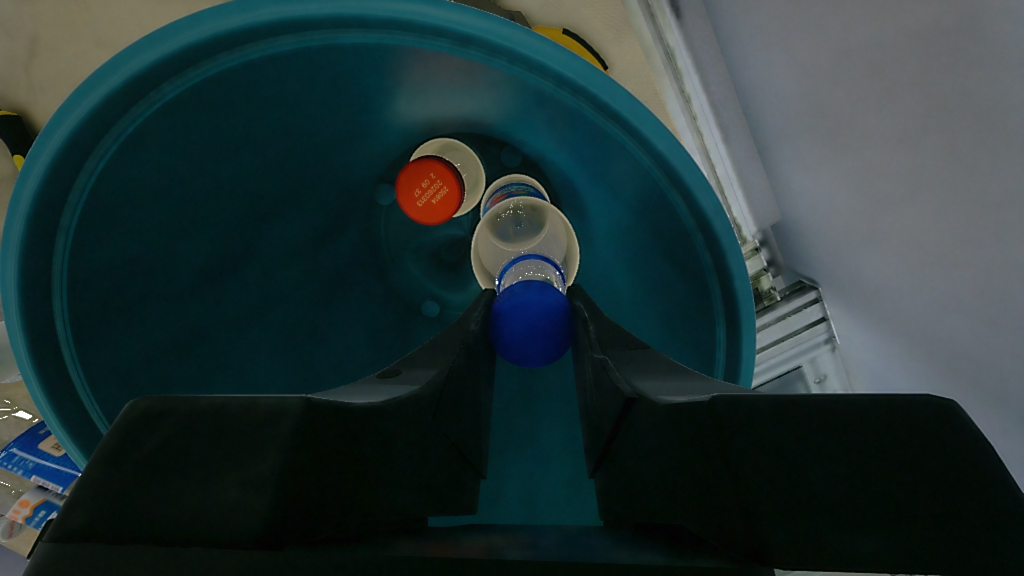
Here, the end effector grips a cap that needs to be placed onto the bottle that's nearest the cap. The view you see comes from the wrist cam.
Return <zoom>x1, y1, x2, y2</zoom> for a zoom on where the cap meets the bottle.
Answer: <zoom>470, 250, 590, 370</zoom>
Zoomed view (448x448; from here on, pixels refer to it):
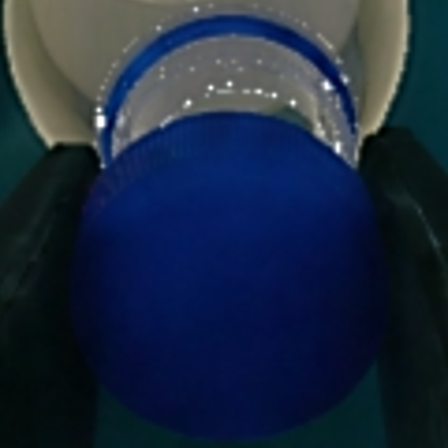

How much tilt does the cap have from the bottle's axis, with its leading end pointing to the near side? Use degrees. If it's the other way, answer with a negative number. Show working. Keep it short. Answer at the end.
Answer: Leading end at (228,251)
10 mm back along its center line: (228,298)
If it were straight, that would be at (236,299)
The difference has a component of 2.3 px to the near side
At about 9.38 px/mm, that's 2.3 / 9.38 = 0.2 mm
Its rear end leans asin(0.2 / 10) = 1° that way, so its leading end points to the far side
Final answer: -1

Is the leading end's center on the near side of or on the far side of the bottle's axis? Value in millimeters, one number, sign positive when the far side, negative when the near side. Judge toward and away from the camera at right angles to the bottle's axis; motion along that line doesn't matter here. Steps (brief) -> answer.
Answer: Leading end at (228,251), bottle at (238,185)
Gap along the axis ≈ 14.7 mm
Pushed straight on, it lands at (217,191)
Its miss has a component of 1.6 px to the far side
Scale that way ≈ 8.22 px/mm
Offset = 1.6 / 8.22 = 0.2 mm
Final answer: 0.2

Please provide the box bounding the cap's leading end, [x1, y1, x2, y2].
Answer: [77, 109, 380, 382]

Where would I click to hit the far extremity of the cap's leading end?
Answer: (252,380)

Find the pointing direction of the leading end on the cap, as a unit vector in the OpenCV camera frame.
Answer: [0.04, -0.37, 0.93]
